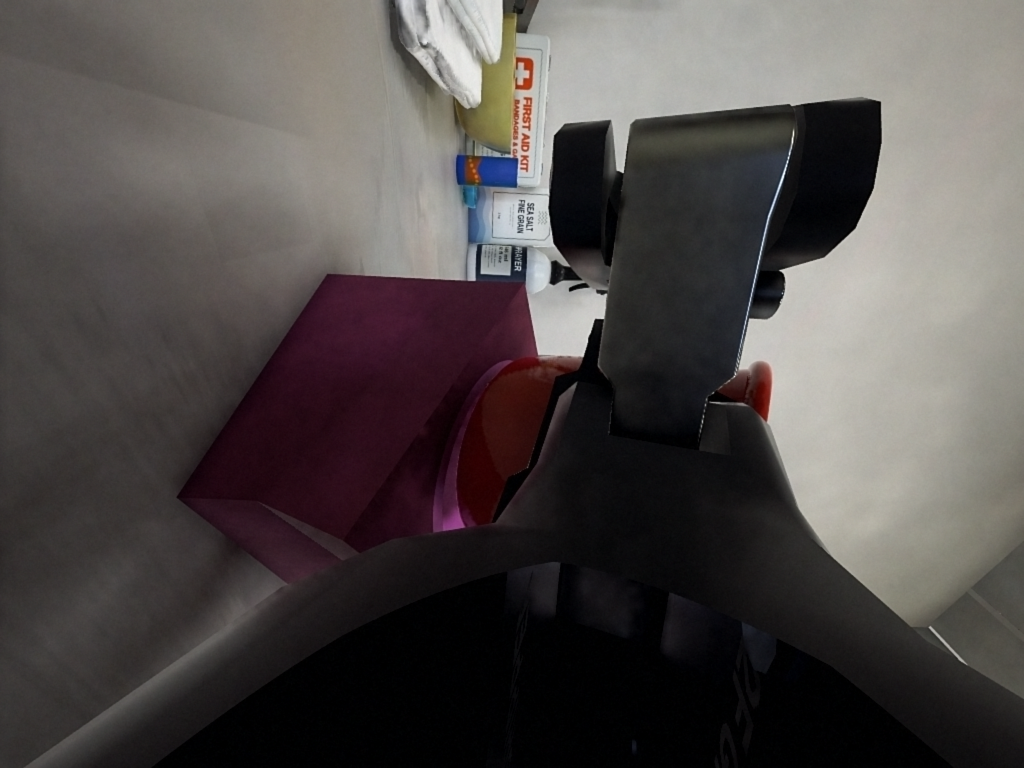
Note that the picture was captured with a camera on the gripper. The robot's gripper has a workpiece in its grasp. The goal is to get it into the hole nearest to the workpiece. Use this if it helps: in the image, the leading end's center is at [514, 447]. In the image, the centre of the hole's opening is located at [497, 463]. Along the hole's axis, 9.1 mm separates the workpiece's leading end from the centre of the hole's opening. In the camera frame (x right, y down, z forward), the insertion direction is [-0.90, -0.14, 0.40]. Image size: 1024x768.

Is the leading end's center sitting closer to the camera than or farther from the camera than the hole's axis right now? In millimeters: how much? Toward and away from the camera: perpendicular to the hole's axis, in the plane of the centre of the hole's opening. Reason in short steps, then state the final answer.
Leading end at [514, 447], hole at [497, 463]
Gap along the axis ≈ 9.1 mm
Pushed straight in, it lands at [495, 443]
Its miss has a component of 6.8 px closer to the camera
Scale that way ≈ 0.91 px/mm
Offset = 6.8 / 0.91 = 7.5 mm
Answer: Closer, 7.5 mm
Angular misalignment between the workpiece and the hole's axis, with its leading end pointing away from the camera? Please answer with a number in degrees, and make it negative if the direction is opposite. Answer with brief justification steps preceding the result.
Leading end at [514, 447]
10 mm back along its center line: [534, 453]
If it were straight, that would be at [535, 452]
The difference has a component of 1.0 px closer to the camera
At about 0.75 px/mm, that's 1.0 / 0.75 = 1.3 mm
Its rear end leans asin(1.3 / 10) = 7° that way, so its leading end points farther from the camera
Answer: 7
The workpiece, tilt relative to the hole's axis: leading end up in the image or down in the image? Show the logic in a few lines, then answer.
Leading end at [514, 447]
10 mm back along its center line: [534, 453]
If it were straight, that would be at [535, 452]
The difference has a component of 0.9 px down in the image
At about 2.45 px/mm, that's 0.9 / 2.45 = 0.4 mm
Its rear end leans asin(0.4 / 10) = 2° that way, so its leading end points up in the image
Answer: Up
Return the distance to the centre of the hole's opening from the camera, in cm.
16.2 cm
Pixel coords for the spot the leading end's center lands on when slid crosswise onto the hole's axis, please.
[515, 467]
